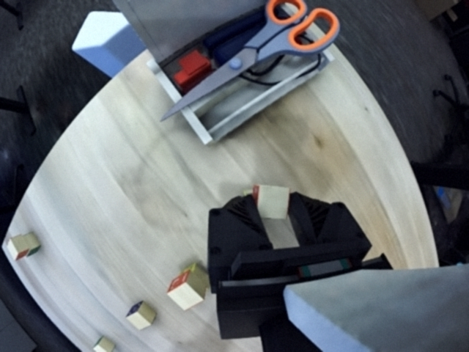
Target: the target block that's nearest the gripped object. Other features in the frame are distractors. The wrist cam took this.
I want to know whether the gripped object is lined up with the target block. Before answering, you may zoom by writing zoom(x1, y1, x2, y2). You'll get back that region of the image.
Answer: zoom(210, 150, 310, 250)
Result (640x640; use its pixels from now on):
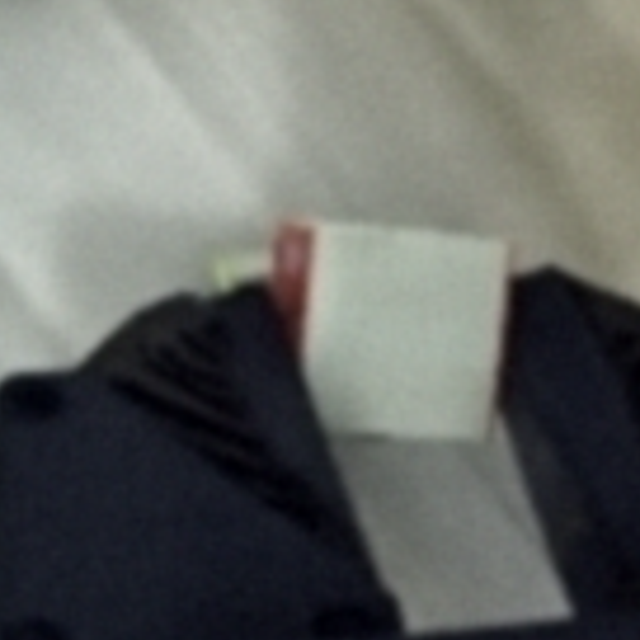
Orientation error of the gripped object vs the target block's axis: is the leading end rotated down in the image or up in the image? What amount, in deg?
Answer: Down, 4°
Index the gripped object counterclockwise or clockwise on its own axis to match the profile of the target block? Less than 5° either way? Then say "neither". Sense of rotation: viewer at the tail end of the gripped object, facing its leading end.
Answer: Counterclockwise
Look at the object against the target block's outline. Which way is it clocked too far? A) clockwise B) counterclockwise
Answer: A
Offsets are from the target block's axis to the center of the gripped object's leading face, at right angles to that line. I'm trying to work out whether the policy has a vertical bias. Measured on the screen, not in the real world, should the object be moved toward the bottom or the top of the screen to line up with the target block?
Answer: Bottom
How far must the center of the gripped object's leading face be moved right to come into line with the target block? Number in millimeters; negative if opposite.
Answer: -5.9
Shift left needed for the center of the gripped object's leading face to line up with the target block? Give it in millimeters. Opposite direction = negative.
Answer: 5.9
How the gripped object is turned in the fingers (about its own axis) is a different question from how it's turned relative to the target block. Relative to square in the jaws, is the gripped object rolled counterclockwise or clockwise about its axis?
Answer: Clockwise
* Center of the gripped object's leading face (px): [359, 315]
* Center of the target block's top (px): [319, 358]
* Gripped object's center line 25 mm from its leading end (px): [398, 332]
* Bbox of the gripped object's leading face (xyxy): [259, 219, 455, 407]
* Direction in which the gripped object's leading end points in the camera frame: [-0.08, 0.01, 1.00]
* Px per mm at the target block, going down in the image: 5.9
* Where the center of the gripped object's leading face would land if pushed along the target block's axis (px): [356, 312]
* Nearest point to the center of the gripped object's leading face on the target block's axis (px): [322, 361]
